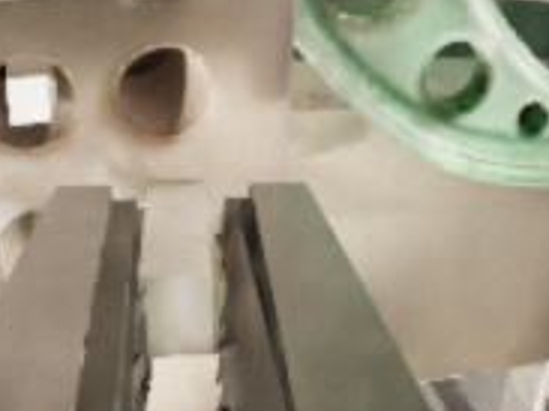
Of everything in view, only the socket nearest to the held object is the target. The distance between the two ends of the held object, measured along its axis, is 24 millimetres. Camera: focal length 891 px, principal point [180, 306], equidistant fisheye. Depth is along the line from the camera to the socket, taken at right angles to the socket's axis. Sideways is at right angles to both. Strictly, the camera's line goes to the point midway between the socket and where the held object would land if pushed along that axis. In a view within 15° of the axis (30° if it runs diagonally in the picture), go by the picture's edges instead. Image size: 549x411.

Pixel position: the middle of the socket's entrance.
[165, 94]
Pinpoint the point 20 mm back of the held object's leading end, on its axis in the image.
[182, 295]
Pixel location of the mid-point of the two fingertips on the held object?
[181, 280]
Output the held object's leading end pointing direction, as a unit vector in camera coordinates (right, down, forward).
[0.00, -0.41, 0.91]
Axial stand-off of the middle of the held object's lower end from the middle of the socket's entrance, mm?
29.3 mm
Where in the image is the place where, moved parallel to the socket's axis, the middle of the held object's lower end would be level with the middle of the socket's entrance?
[136, 109]
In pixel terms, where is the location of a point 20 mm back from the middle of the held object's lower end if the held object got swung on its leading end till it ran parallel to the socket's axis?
[232, 324]
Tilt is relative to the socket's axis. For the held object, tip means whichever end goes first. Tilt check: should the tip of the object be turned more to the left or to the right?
left
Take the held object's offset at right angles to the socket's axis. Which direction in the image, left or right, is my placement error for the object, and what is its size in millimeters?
Left, 4.0 mm
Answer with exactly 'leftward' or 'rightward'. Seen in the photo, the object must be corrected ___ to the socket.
rightward
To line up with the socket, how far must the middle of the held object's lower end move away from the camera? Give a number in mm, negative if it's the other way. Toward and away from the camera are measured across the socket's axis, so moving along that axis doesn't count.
-0.1
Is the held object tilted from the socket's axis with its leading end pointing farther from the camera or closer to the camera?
Farther
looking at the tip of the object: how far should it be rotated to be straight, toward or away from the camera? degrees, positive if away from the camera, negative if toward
-11°
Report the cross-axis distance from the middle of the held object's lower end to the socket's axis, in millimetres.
4.0 mm
